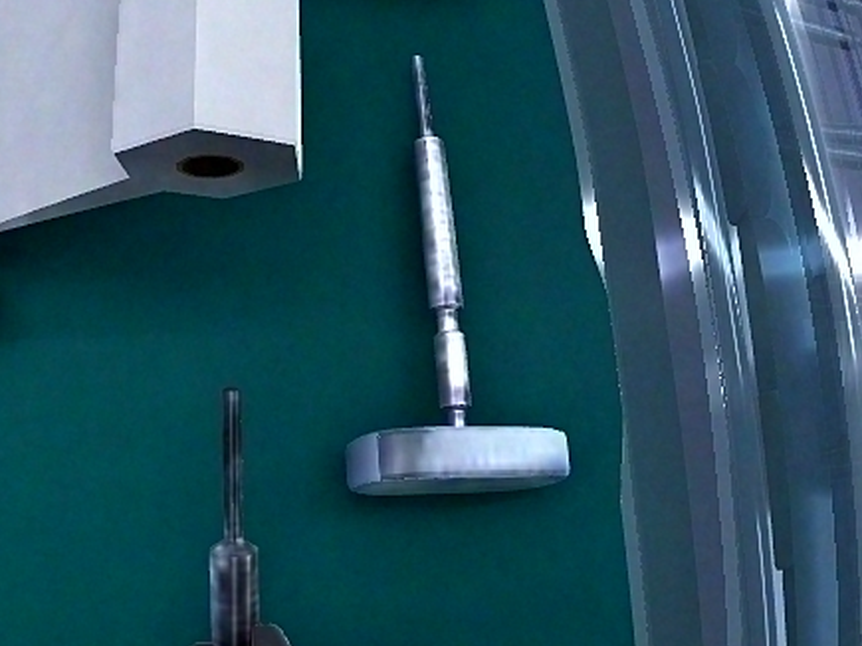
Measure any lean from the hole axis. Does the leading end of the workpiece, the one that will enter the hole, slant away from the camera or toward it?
toward
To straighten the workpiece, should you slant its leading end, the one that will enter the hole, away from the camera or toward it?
away
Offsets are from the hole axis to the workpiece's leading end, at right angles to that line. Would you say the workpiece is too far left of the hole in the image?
No
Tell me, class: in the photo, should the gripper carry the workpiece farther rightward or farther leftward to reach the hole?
It should carry it farther leftward.
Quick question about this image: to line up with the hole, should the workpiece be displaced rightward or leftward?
It should be displaced leftward.
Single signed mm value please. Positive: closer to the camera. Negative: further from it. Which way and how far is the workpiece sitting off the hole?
-2.8
